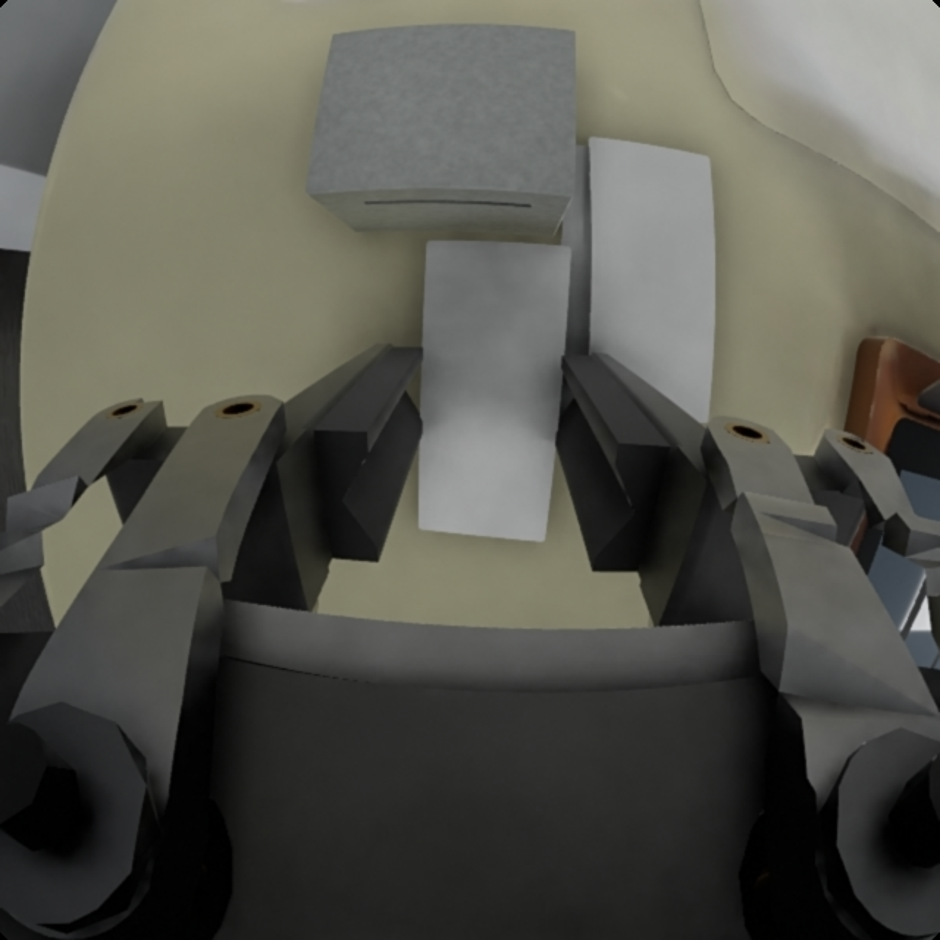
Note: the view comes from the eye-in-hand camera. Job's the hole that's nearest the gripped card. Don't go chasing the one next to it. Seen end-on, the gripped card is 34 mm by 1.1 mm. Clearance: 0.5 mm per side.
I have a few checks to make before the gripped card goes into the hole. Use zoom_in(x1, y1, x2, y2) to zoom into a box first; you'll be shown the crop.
zoom_in(170, 60, 740, 630)
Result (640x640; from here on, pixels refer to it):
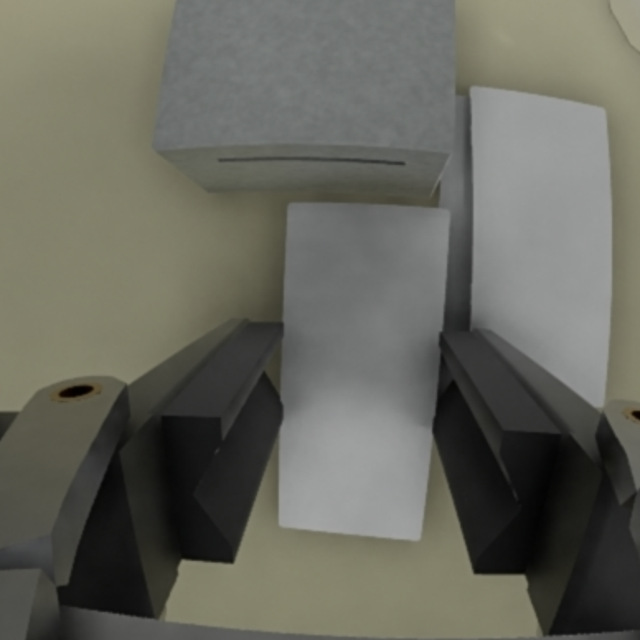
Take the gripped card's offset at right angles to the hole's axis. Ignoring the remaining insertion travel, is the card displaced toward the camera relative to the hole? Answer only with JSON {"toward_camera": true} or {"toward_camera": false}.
{"toward_camera": false}
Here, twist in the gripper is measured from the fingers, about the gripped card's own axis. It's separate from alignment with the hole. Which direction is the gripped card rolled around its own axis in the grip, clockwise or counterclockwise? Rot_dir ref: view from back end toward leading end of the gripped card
counterclockwise
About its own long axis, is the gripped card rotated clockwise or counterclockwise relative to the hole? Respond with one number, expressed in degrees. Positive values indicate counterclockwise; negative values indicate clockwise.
4
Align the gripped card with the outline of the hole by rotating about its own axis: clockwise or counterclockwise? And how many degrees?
clockwise, 4°
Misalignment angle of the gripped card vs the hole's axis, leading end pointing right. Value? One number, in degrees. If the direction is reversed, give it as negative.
-1
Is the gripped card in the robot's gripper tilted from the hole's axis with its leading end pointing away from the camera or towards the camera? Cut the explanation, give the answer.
towards
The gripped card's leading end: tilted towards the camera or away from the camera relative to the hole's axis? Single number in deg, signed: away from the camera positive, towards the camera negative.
-3
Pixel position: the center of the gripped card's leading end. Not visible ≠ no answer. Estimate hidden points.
[368, 204]
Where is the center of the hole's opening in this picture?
[309, 159]
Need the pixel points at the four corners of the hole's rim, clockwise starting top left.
[216, 158], [406, 162], [405, 165], [219, 162]
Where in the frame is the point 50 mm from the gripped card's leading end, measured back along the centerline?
[355, 433]
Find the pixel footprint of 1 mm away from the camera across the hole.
1.7
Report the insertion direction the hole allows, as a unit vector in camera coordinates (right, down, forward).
[0.06, -0.96, -0.26]
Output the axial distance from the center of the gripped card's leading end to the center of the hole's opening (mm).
4.8 mm
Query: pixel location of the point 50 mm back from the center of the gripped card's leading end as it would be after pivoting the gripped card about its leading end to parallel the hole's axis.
[353, 436]
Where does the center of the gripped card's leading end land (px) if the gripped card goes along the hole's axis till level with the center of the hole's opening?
[369, 183]
